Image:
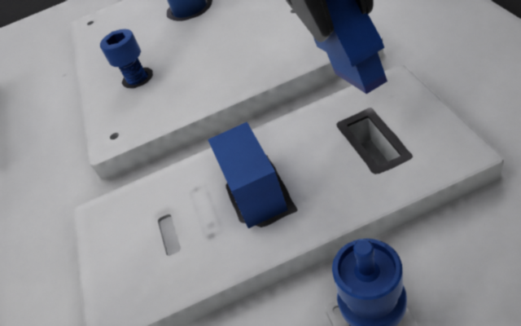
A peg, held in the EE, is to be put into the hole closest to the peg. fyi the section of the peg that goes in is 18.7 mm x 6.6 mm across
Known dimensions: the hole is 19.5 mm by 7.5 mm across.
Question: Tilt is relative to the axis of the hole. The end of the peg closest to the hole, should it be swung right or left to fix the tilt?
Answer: It should be swung left.
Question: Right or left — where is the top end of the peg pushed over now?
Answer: It is pushed over to the left.
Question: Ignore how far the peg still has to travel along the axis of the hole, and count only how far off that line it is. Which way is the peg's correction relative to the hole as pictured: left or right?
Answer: Right
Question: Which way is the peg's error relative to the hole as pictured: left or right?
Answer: Left
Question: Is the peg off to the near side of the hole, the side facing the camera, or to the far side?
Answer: far
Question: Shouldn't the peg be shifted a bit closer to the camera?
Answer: Yes
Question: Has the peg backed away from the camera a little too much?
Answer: Yes
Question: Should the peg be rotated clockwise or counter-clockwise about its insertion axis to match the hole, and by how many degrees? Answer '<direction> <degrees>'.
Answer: clockwise 3.9
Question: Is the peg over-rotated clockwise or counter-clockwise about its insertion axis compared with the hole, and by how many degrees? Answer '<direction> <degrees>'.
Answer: counter-clockwise 3.9
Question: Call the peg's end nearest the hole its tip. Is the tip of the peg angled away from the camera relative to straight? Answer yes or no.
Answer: no
